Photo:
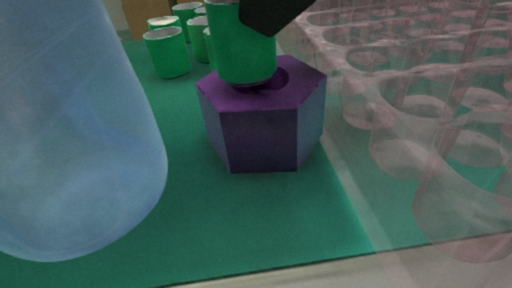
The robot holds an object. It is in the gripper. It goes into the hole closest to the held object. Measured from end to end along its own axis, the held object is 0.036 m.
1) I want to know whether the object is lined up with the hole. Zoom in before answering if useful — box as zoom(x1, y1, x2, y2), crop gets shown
zoom(180, 0, 320, 140)
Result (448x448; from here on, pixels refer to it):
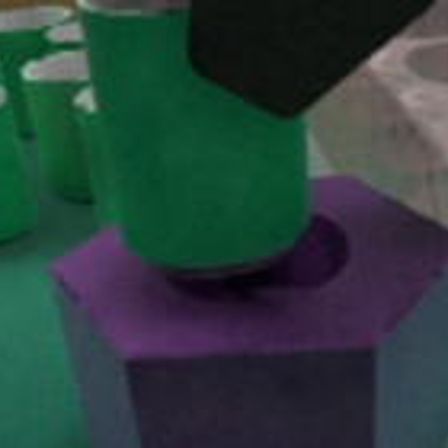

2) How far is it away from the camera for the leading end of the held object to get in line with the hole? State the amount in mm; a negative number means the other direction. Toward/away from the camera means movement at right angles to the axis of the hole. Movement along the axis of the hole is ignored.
3.4

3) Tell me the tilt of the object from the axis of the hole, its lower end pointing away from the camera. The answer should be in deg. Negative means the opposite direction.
0.0
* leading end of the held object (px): (218, 242)
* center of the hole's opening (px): (254, 251)
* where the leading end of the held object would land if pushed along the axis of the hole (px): (220, 264)
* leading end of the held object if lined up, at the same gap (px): (252, 229)
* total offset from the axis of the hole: 6.4 mm
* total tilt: 0.2°
